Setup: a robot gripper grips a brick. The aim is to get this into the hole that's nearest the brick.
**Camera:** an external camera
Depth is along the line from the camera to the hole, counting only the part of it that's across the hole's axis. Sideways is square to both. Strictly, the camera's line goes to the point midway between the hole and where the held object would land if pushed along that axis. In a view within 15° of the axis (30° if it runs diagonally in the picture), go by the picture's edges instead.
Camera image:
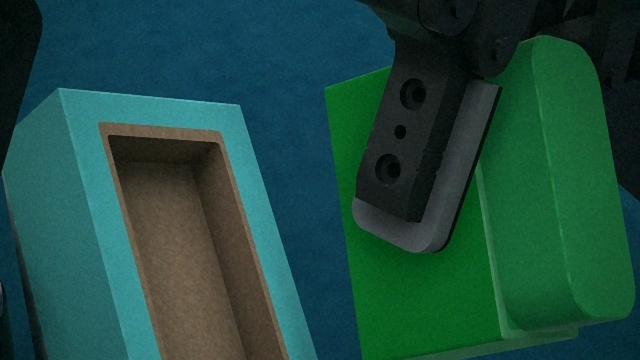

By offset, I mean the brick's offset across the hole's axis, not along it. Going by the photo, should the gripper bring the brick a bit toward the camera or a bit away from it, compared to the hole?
A bit toward the camera, 11.1 mm.
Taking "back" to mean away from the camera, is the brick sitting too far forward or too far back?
too far back
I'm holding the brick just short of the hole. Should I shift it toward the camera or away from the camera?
I should shift it toward the camera.
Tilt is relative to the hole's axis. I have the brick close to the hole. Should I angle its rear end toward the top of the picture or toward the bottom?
Top
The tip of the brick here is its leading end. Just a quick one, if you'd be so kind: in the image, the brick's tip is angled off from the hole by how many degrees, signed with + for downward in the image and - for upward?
-15°
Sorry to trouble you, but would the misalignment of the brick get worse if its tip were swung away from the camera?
No
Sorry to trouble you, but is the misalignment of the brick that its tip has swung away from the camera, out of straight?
No
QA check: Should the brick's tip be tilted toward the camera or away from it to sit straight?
The tip should be tilted 2° away from the camera.
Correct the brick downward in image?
No
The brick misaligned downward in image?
Yes
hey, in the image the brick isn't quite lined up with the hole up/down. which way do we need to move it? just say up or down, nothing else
up
